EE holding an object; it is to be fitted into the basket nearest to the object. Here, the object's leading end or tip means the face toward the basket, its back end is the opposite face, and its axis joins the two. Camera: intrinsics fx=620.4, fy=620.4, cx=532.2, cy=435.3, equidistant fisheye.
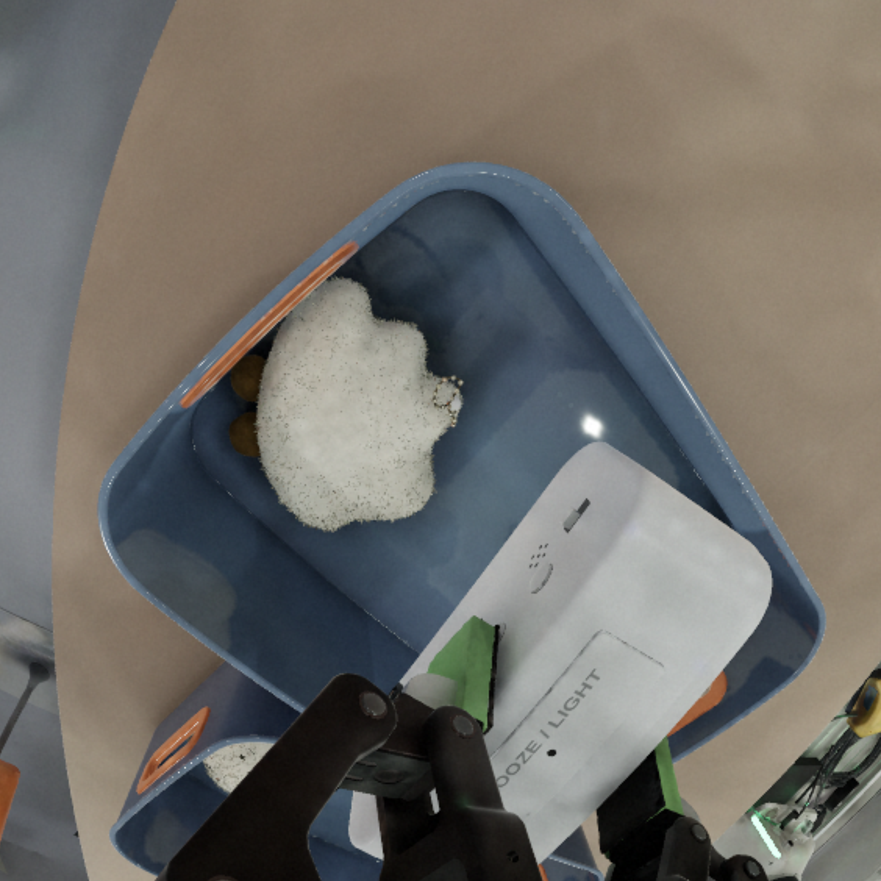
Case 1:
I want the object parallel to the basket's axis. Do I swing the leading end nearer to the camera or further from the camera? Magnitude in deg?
nearer, 14 degrees
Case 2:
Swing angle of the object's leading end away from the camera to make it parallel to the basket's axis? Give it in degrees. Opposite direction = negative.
-14
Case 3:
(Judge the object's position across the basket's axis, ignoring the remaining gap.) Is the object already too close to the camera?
Yes
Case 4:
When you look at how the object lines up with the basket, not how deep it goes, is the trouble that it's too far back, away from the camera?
No
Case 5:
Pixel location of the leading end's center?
[519, 628]
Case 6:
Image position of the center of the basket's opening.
[513, 609]
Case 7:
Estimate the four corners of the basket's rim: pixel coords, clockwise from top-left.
[72, 516], [494, 116], [834, 638], [526, 832]
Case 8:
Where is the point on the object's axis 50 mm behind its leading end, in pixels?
[543, 708]
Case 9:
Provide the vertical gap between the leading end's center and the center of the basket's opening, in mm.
20.3 mm
